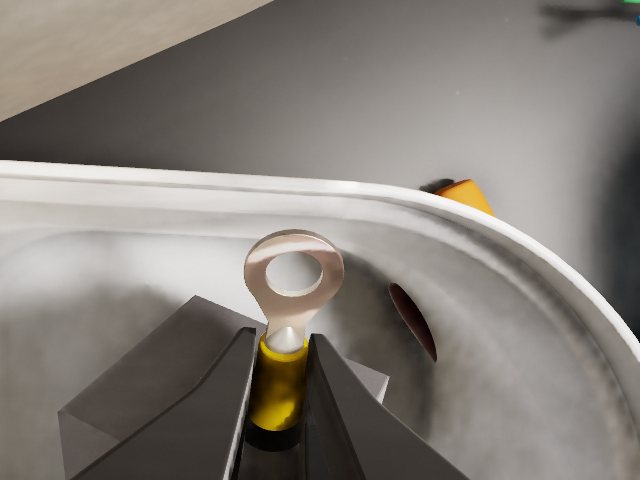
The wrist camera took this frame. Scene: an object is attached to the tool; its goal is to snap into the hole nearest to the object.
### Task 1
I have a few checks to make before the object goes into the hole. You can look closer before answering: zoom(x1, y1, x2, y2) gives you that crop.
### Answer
zoom(120, 110, 490, 480)
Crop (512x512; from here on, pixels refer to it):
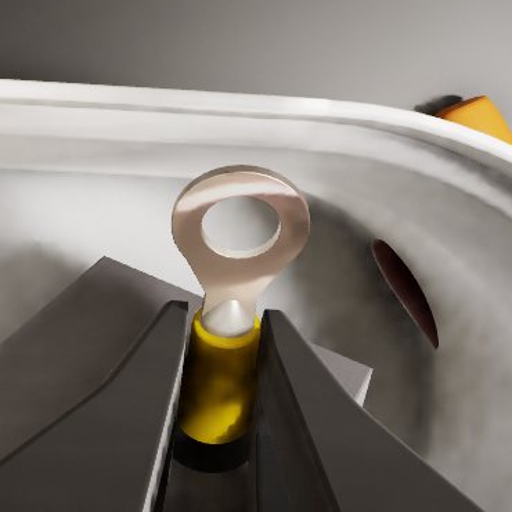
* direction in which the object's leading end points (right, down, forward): [-0.14, 0.80, 0.58]
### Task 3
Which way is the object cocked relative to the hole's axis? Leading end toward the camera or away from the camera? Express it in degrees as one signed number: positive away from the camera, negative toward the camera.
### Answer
+4.7
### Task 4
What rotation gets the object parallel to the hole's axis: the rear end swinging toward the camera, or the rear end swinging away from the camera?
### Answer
away
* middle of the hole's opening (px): [210, 433]
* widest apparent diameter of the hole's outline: 96 px
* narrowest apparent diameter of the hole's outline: 75 px
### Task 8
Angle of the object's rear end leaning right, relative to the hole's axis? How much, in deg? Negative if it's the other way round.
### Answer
-0.3
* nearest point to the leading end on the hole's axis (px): [216, 397]
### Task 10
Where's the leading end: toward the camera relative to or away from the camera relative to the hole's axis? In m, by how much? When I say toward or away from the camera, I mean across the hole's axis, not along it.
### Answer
0.0026 m toward
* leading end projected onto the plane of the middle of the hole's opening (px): [208, 446]
